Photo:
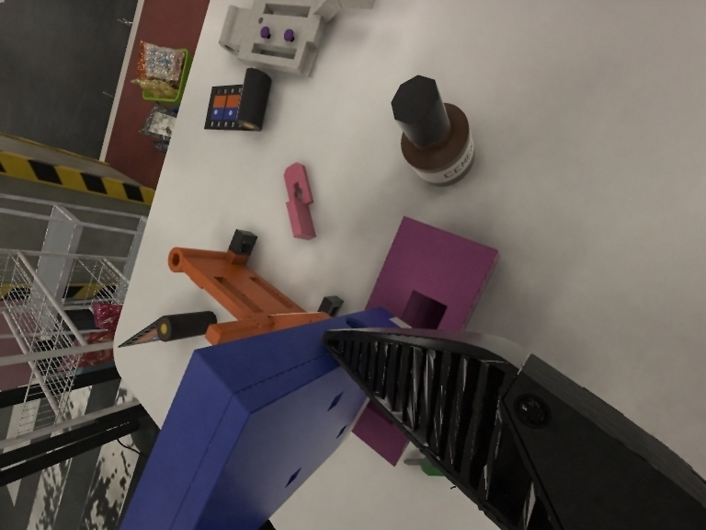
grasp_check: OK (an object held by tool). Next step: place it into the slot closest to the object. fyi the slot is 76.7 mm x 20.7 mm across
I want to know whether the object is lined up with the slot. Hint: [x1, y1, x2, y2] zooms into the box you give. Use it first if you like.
[130, 120, 540, 530]
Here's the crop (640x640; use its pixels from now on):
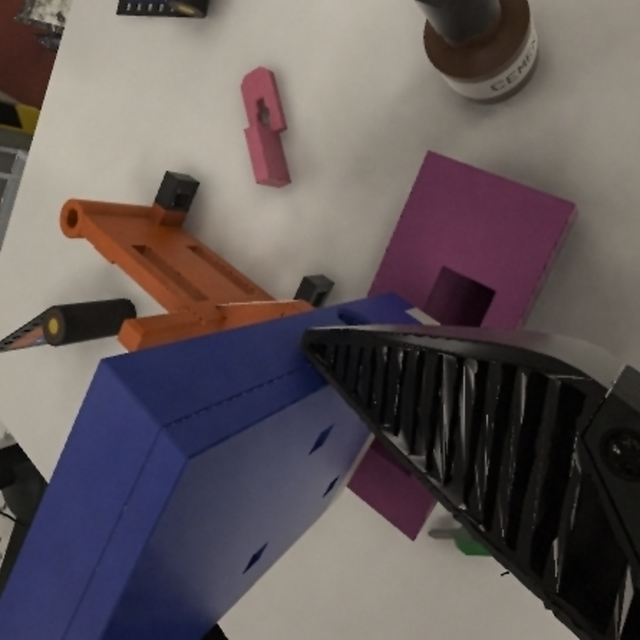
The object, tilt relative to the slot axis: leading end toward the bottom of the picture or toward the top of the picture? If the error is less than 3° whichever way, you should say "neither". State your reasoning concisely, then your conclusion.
Leading end at (365, 396)
50 mm back along its center line: (282, 452)
If it were straight, that would be at (281, 451)
The difference has a component of 0.7 px toward the bottom of the picture
At about 3.94 px/mm, that's 0.7 / 3.94 = 0.2 mm
Its tail end leans asin(0.2 / 50) = 0° that way
=> neither
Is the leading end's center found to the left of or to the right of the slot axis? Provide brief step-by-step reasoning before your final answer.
Leading end at (365, 396), slot at (426, 371)
Gap along the axis ≈ 13.7 mm
Pushed straight in, it lands at (381, 386)
Its miss has a component of 45.4 px to the left
Scale that way ≈ 2.53 px/mm
Offset = 45.4 / 2.53 = 17.9 mm
=> Left
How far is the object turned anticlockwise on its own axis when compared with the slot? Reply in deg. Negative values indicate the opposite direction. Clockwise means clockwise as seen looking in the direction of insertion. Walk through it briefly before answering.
Across its leading end, its midline runs from (344, 378) to (388, 414)
Matched to the slot, that would run from (343, 381) to (389, 412)
So it's rolled about 6° clockwise
=> -6
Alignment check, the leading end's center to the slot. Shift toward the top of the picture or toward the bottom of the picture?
Up
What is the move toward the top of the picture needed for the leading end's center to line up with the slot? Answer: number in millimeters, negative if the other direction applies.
7.6
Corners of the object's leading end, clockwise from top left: (392, 291), (441, 324), (339, 497), (300, 458)
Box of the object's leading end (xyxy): [300, 291, 441, 497]
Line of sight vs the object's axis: 31°
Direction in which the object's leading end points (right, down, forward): [0.46, 0.04, 0.89]
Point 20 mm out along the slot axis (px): (406, 386)
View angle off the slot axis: 23°
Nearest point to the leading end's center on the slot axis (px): (413, 381)
